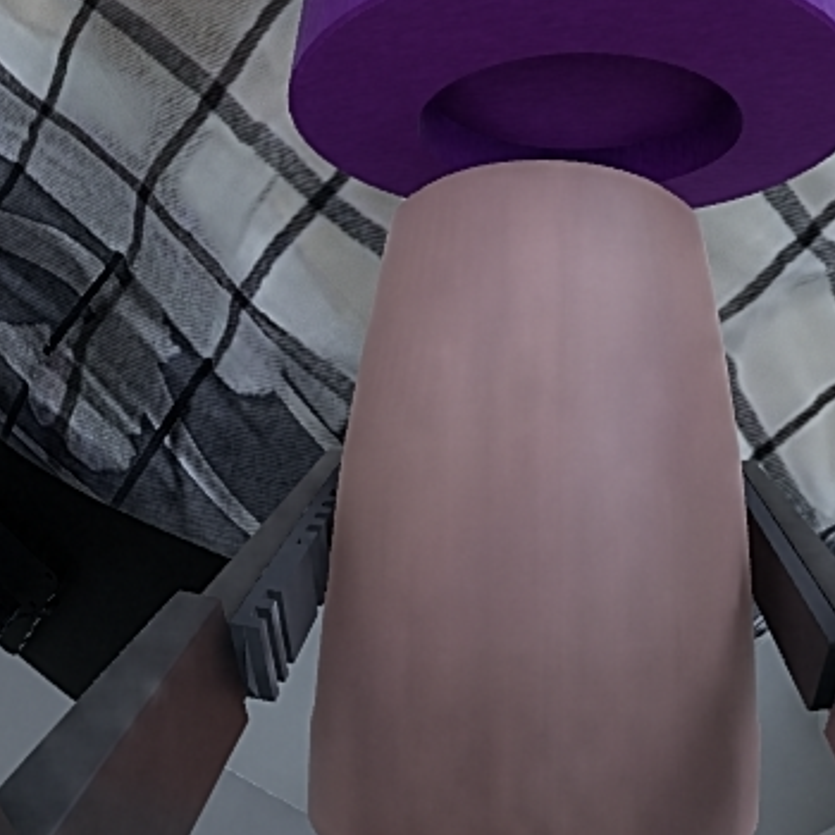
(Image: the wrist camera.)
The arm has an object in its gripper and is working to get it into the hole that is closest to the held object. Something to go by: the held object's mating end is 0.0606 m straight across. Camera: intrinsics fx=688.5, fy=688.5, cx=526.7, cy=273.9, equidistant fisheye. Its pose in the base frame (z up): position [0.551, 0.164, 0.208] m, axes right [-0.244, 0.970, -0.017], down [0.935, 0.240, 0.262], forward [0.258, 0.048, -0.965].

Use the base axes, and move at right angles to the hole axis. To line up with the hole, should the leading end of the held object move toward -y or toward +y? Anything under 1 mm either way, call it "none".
+y
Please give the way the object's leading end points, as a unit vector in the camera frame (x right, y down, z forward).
[0.02, -0.93, 0.36]
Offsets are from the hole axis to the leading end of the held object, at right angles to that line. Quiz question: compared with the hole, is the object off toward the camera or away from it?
Away from it
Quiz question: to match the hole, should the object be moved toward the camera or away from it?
Toward it
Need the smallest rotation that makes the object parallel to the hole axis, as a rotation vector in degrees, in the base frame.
[-3, 8, 1]
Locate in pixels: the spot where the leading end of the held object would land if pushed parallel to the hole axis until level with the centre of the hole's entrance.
[545, 143]
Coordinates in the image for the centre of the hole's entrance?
[580, 136]
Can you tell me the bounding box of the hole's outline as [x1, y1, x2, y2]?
[417, 53, 742, 191]
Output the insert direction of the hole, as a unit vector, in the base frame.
[-0.86, -0.22, -0.47]
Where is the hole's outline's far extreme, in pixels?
[578, 191]
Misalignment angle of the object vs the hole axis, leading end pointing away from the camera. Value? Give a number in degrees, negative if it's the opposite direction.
8
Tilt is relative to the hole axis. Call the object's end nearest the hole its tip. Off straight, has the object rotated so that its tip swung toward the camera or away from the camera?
Away from the camera
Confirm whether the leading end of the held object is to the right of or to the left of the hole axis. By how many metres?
left, 0.0069 m
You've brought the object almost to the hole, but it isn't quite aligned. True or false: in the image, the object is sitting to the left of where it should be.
True
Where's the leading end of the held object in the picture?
[546, 233]
